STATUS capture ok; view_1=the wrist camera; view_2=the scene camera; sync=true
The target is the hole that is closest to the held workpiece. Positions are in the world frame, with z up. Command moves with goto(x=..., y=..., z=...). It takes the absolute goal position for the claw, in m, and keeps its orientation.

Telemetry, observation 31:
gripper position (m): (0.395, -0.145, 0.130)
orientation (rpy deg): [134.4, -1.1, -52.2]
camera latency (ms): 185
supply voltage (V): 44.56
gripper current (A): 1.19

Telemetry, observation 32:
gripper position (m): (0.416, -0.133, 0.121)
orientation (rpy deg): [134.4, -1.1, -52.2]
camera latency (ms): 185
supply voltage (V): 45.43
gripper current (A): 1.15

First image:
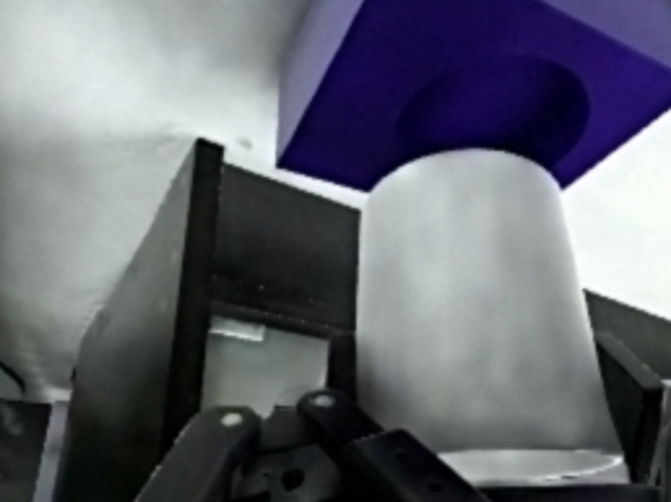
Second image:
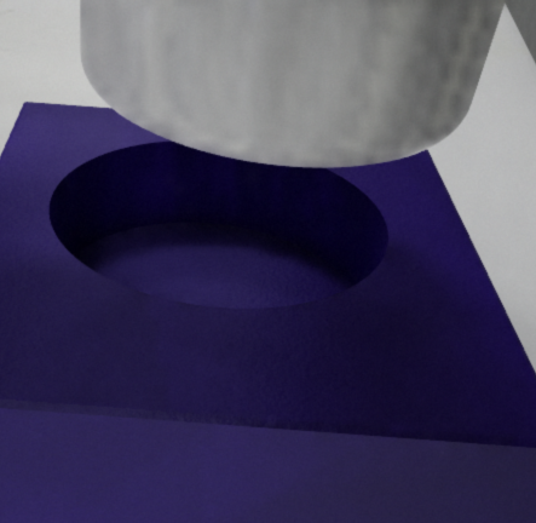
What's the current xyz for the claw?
(0.416, -0.133, 0.121)
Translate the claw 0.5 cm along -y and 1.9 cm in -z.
goto(x=0.416, y=-0.138, z=0.102)
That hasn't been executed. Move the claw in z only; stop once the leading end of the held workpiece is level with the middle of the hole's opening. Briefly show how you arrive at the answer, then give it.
Now at (0.416, -0.133, 0.121)
Move by (0.000, 0.000, -0.030)
x: 0.416 + 0.000 = 0.416
y: -0.133 + 0.000 = -0.133
z: 0.121 - 0.030 = 0.091
So: goto(x=0.416, y=-0.133, z=0.091)
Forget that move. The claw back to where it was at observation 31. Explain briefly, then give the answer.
Now at (0.416, -0.133, 0.121)
Move by (-0.021, -0.012, 0.009)
x: 0.416 - 0.021 = 0.395
y: -0.133 - 0.012 = -0.145
z: 0.121 + 0.009 = 0.130
So: goto(x=0.395, y=-0.145, z=0.130)
